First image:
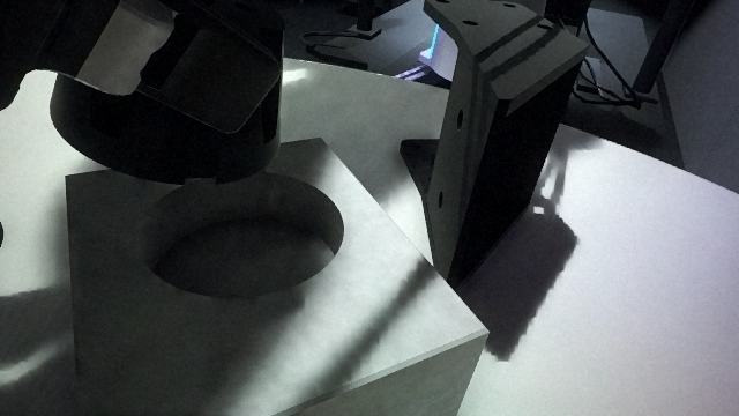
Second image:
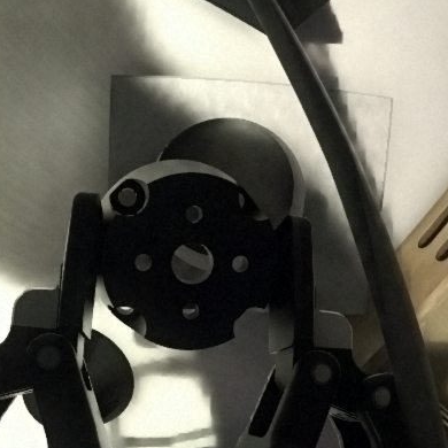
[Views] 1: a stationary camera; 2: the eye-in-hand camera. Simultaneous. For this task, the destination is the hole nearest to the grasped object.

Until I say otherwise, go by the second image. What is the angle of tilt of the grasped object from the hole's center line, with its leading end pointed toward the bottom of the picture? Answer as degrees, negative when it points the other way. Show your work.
Leading end at (178, 251)
30 mm back along its center line: (189, 260)
If it were straight, that would be at (174, 282)
The difference has a component of 20.4 px toward the top of the picture
At about 3.39 px/mm, that's 20.4 / 3.39 = 6.0 mm
Its tail end leans asin(6.0 / 30) = 12° that way, so its leading end points toward the bottom of the picture
So: 12
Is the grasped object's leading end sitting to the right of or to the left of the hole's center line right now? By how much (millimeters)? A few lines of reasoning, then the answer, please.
Leading end at (178, 251), hole at (227, 197)
Gap along the axis ≈ 30.5 mm
Pushed straight in, it lands at (180, 229)
Its miss has a component of 46.8 px to the left
Scale that way ≈ 2.48 px/mm
Offset = 46.8 / 2.48 = 18.9 mm
So: 18.9 mm left
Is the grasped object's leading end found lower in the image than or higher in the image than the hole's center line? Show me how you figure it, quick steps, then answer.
Leading end at (178, 251), hole at (227, 197)
Gap along the axis ≈ 30.5 mm
Pushed straight in, it lands at (180, 229)
Its miss has a component of 32.1 px toward the bottom of the picture
Scale that way ≈ 2.43 px/mm
Offset = 32.1 / 2.43 = 13.2 mm
So: lower
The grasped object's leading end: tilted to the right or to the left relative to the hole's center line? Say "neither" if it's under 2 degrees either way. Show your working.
Leading end at (178, 251)
30 mm back along its center line: (189, 260)
If it were straight, that would be at (174, 282)
The difference has a component of 14.8 px to the right
At about 3.59 px/mm, that's 14.8 / 3.59 = 4.1 mm
Its tail end leans asin(4.1 / 30) = 8° that way, so its leading end points to the left
So: left
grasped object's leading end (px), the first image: (176, 119)
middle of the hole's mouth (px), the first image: (245, 224)
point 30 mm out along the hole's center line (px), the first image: (240, 142)
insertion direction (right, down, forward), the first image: [-0.11, 0.80, 0.59]
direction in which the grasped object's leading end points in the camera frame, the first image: [-0.35, 0.75, 0.57]
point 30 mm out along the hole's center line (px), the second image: (233, 213)
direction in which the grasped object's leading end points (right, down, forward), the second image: [-0.13, -0.09, 0.99]
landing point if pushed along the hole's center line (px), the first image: (188, 201)
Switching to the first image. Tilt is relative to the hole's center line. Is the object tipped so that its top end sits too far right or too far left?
right
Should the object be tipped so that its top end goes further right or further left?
left
